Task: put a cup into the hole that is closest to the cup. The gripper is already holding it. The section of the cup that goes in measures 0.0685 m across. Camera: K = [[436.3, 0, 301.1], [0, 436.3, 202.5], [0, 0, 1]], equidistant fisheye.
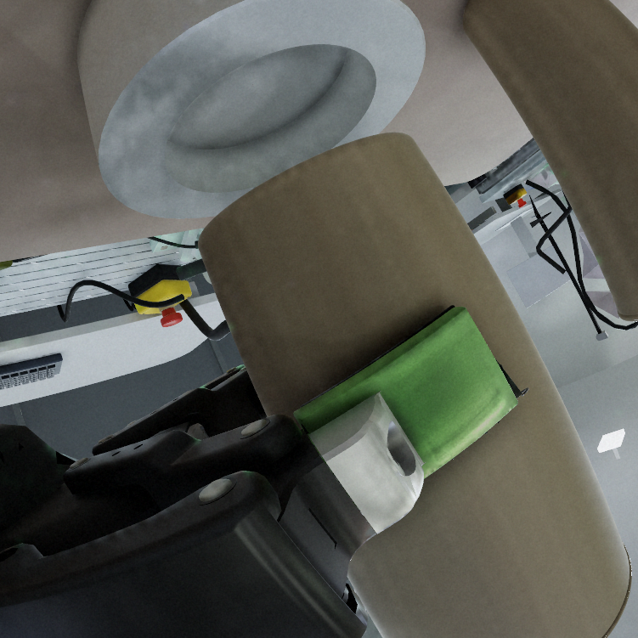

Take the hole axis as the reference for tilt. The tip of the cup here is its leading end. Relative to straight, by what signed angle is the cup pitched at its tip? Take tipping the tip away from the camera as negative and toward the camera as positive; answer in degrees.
+10°
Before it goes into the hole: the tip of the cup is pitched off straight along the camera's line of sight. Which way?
Toward the lens
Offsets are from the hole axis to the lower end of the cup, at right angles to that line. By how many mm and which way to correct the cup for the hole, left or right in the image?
0.8 mm right
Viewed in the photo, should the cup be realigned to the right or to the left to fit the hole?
Right
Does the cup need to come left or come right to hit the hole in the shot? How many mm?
Right, 0.8 mm
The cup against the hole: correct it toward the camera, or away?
away
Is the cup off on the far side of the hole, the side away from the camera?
No
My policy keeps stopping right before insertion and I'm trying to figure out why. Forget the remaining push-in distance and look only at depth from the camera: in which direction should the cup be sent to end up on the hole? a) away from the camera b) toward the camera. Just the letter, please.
a
